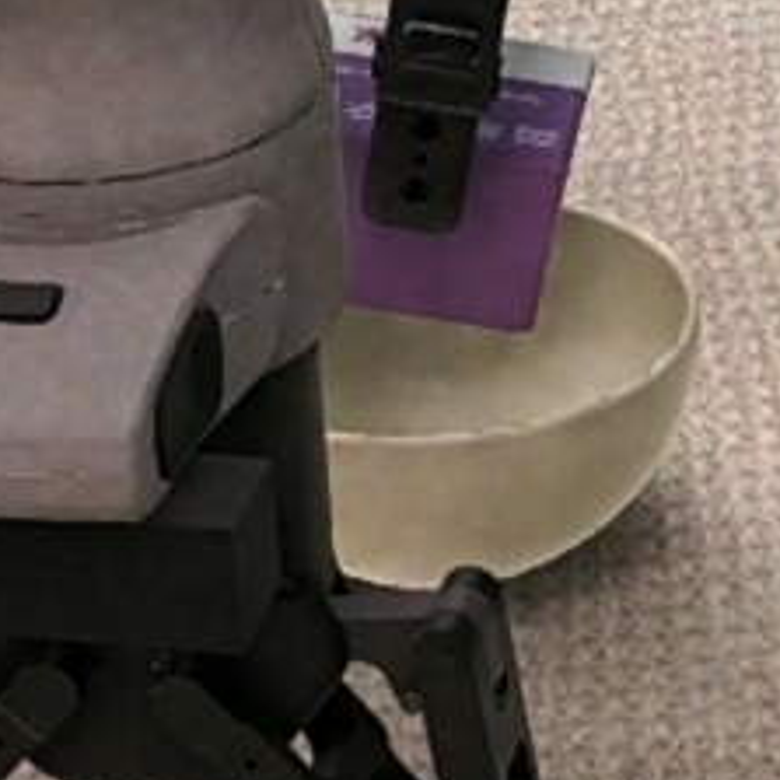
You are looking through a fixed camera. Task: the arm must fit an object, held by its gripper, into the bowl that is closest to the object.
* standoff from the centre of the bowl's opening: 15 mm
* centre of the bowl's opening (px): (430, 310)
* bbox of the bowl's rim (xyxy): [172, 196, 687, 435]
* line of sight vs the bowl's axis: 62.5 degrees
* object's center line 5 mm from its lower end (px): (392, 235)
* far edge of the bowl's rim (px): (421, 196)
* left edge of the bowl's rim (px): (171, 328)
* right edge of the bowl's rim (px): (688, 292)
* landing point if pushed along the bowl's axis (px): (393, 313)
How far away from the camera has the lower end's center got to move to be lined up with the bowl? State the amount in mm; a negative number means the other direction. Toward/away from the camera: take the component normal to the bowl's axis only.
0
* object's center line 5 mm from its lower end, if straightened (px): (387, 235)
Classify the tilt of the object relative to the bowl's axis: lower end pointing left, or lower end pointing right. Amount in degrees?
12.3 degrees left
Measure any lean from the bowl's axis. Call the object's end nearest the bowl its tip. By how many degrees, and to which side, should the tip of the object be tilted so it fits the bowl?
12.3° to the right
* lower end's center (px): (389, 255)
